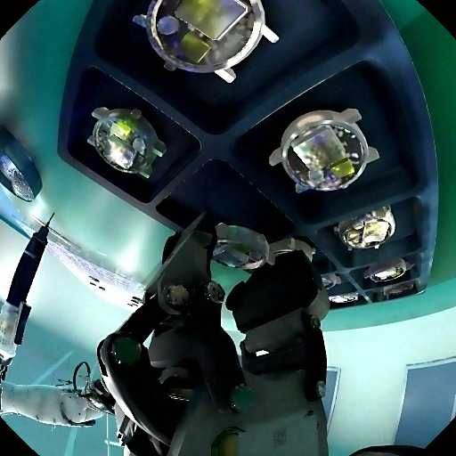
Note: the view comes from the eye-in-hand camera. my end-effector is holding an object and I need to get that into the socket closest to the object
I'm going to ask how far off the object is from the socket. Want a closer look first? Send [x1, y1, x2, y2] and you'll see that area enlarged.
[100, 70, 370, 340]
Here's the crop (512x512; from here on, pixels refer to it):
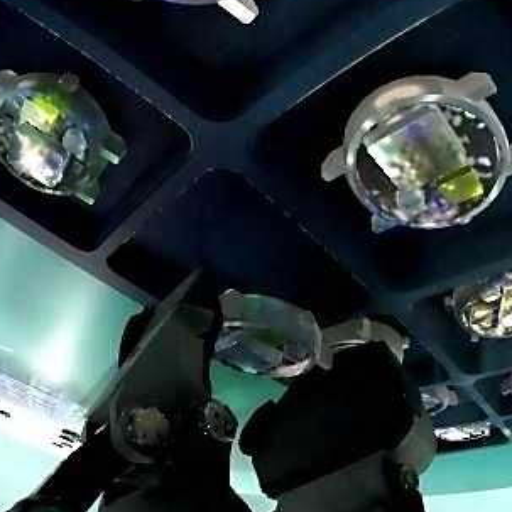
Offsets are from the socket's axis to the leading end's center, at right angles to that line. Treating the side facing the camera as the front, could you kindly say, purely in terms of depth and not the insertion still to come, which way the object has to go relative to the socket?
Toward the front
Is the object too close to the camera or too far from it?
Too far
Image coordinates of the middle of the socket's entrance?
(232, 281)
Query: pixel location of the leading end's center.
(262, 325)
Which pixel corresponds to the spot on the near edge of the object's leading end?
(272, 293)
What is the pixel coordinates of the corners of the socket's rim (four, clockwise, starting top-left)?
(101, 263), (221, 159), (379, 302), (237, 346)
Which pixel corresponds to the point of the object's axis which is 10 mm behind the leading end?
(256, 354)
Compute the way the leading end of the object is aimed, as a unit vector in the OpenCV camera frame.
[0.20, -0.82, 0.53]
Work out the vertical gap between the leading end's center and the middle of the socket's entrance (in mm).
7.2 mm
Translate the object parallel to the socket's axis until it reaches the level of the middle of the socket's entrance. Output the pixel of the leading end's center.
(266, 305)
